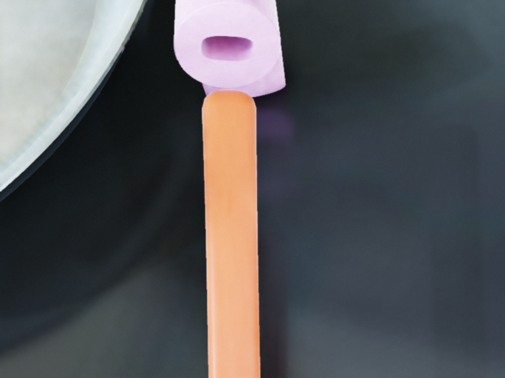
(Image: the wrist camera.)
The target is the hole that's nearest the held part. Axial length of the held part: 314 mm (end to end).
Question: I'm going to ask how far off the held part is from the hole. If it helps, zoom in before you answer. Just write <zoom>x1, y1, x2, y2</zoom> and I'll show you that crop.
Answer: <zoom>120, 0, 400, 280</zoom>
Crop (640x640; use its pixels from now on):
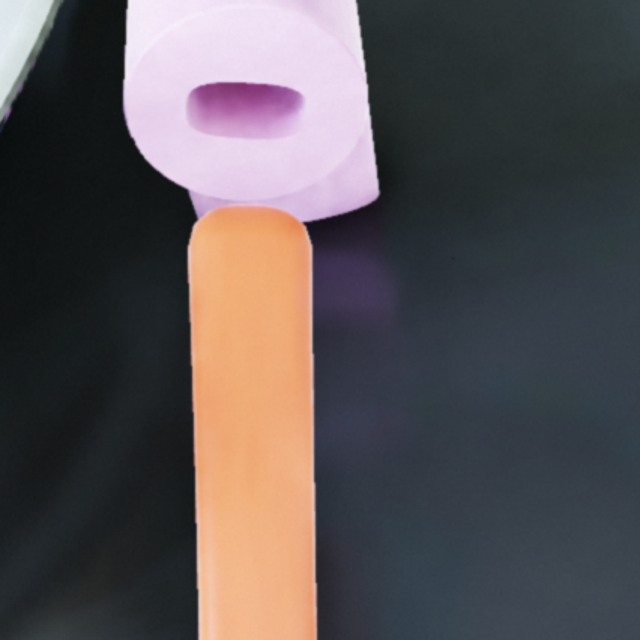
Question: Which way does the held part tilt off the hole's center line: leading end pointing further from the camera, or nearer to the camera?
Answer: nearer
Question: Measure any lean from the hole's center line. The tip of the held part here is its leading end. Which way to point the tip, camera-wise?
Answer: Away from the camera.
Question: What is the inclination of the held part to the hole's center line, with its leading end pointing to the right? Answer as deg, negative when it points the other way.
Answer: 1
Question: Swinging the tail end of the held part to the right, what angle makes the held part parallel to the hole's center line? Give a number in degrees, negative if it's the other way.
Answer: 1
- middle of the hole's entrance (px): [246, 111]
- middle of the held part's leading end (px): [249, 210]
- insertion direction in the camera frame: [-0.05, -0.79, 0.61]
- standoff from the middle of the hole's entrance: 21 mm
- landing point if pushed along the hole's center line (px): [244, 112]
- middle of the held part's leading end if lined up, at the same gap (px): [251, 210]
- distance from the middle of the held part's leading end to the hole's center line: 0 mm
